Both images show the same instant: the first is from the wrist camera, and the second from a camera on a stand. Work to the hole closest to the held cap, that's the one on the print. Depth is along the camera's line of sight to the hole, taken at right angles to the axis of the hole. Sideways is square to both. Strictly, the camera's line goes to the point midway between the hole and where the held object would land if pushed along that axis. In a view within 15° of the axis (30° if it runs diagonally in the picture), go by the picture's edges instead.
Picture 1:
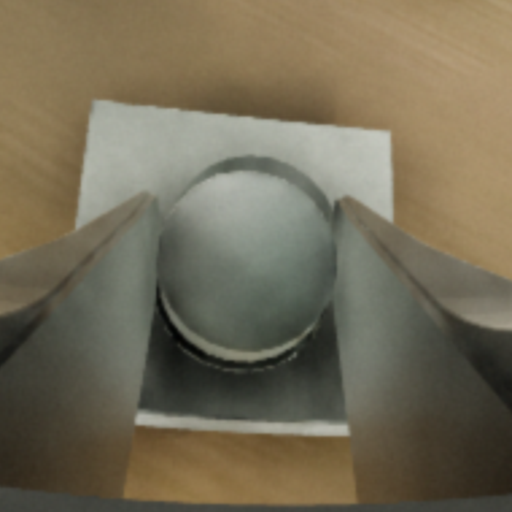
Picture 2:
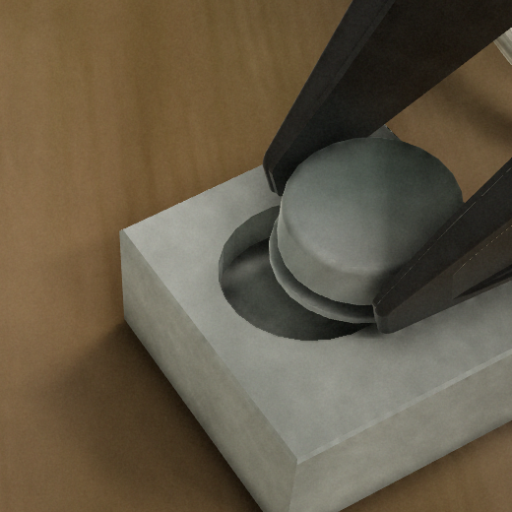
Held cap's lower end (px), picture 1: (241, 281)
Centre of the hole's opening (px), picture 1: (256, 240)
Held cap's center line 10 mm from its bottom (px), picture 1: (247, 264)
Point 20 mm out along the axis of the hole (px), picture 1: (278, 204)
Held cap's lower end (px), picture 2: (360, 250)
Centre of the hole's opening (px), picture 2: (310, 267)
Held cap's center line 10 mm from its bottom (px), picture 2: (369, 214)
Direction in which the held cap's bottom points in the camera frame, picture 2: [0.10, 0.50, 0.86]
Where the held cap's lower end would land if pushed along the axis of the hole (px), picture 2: (358, 258)
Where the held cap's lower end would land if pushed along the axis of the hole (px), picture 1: (239, 284)
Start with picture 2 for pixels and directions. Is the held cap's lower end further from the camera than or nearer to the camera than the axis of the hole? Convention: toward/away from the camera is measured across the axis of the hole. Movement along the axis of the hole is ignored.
Further
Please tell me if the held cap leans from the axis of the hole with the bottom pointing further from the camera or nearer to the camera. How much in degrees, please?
3.3° further
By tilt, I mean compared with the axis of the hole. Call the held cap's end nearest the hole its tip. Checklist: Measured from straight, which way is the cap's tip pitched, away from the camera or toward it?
The tip is pitched 3.3° away from the camera.
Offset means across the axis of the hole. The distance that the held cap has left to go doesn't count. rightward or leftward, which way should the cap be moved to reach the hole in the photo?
leftward
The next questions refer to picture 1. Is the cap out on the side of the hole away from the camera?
No
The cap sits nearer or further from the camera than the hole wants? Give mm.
Nearer, 8.3 mm.
